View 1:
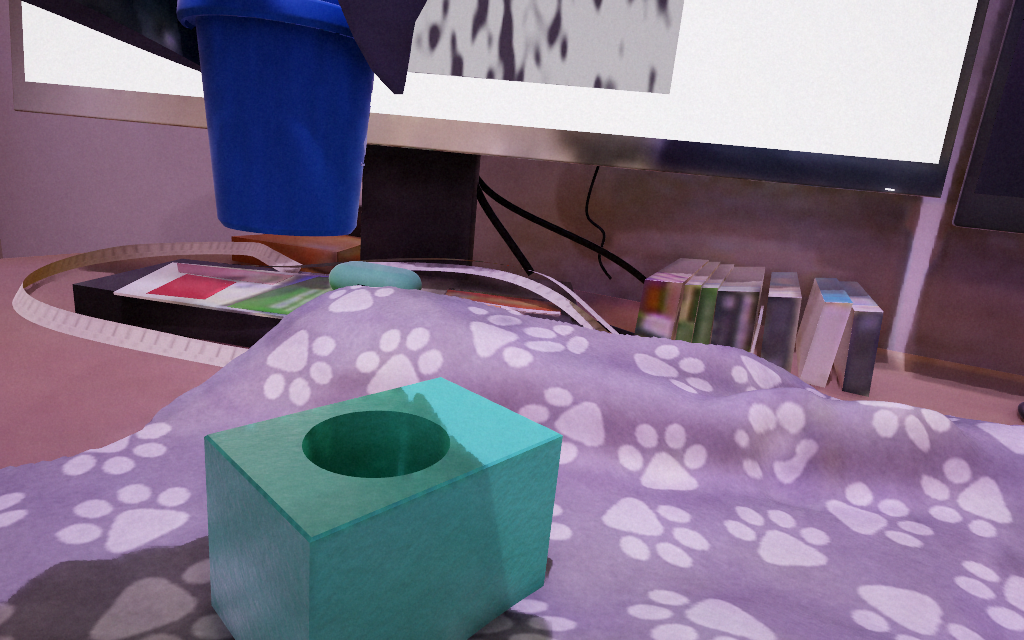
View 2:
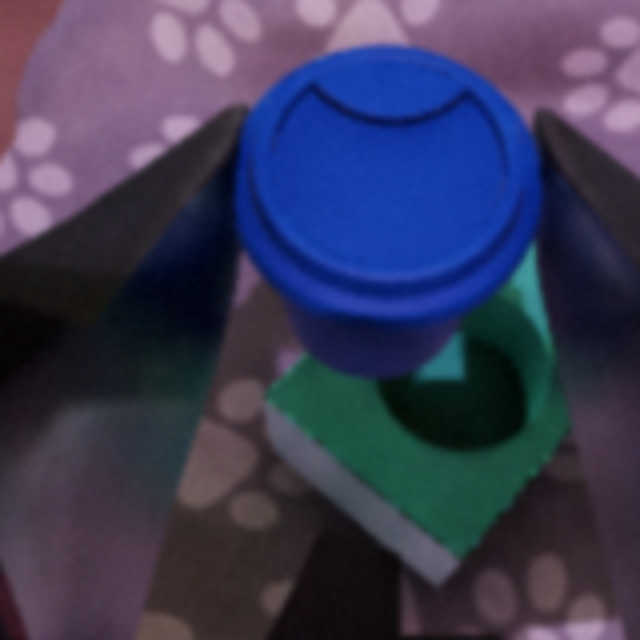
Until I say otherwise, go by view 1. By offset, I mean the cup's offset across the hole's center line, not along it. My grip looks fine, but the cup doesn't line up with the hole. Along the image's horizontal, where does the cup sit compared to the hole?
To the left of it.
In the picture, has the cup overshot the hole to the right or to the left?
It has overshot to the left.
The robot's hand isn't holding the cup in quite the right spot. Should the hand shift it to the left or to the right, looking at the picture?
It should shift it to the right.
